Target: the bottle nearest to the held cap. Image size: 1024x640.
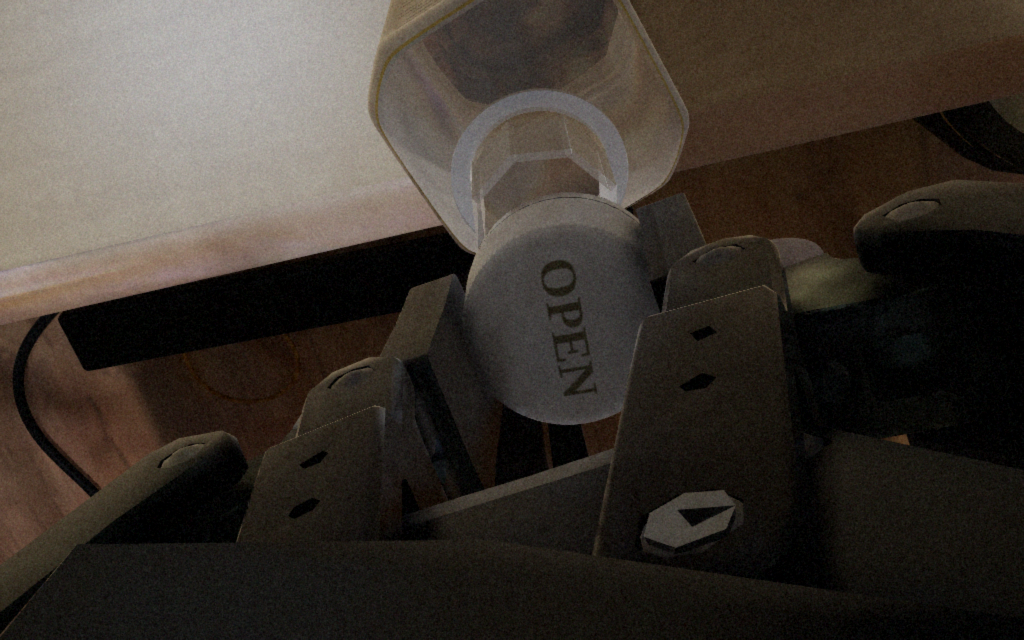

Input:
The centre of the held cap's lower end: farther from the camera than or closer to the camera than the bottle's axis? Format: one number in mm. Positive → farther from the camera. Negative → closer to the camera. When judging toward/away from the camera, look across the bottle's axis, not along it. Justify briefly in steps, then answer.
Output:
Leading end at [567, 289], bottle at [545, 220]
Gap along the axis ≈ 15.5 mm
Pushed straight on, it lands at [560, 247]
Its miss has a component of 29.4 px farther from the camera
Scale that way ≈ 5.4 px/mm
Offset = 29.4 / 5.4 = 5.4 mm
So: 5.4

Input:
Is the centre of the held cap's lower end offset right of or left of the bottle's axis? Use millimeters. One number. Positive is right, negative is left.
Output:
1.7

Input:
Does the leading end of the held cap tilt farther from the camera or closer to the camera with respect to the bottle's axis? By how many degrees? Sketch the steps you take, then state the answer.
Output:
If it were straight, the held cap would be seen about 28° from end-on
It's seen about 16° from end-on
Its tail end leans 28 - 16 = 12° closer to the camera, so its leading end points farther from the camera
So: farther, 12°

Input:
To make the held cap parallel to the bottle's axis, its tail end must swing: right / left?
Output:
right
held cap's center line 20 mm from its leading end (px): [568, 329]
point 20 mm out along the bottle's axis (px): [553, 273]
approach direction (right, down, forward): [-0.03, -0.49, 0.87]
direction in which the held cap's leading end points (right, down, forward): [0.05, -0.30, 0.95]
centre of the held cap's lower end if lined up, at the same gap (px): [551, 260]
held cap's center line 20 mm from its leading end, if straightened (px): [578, 355]
